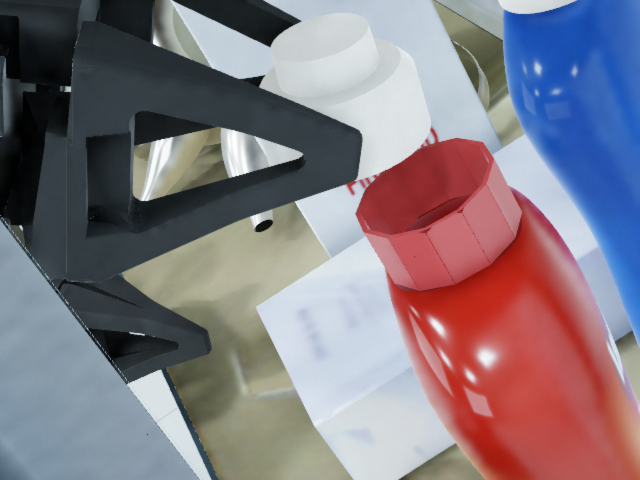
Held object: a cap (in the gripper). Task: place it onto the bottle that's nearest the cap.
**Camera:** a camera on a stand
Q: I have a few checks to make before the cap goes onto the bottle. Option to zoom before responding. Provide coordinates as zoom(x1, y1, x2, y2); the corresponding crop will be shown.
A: zoom(260, 0, 640, 380)
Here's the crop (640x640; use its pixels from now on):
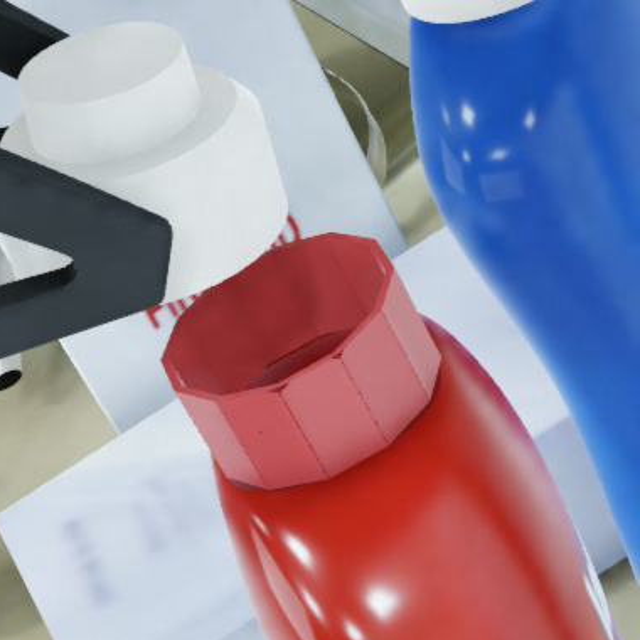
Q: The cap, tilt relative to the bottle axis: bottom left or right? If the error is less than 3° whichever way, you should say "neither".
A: Left
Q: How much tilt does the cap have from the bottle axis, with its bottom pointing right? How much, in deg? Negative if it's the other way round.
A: -12.4
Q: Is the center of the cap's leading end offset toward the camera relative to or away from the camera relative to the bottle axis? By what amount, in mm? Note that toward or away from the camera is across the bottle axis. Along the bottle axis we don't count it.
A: Away, 25.3 mm
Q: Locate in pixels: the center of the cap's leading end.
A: (149, 236)
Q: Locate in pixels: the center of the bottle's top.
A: (275, 313)
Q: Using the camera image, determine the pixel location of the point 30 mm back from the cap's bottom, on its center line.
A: (104, 79)
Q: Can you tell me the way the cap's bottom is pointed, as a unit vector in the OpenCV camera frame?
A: [0.25, 0.80, 0.55]
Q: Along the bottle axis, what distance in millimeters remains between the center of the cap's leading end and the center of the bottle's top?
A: 10.2 mm
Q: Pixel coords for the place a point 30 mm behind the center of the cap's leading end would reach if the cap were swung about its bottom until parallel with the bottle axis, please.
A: (66, 93)
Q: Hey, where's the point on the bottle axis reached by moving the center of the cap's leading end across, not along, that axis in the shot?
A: (248, 265)
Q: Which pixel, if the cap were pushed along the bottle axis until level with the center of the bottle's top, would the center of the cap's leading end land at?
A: (176, 282)
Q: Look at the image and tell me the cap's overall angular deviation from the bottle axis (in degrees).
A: 12.6°
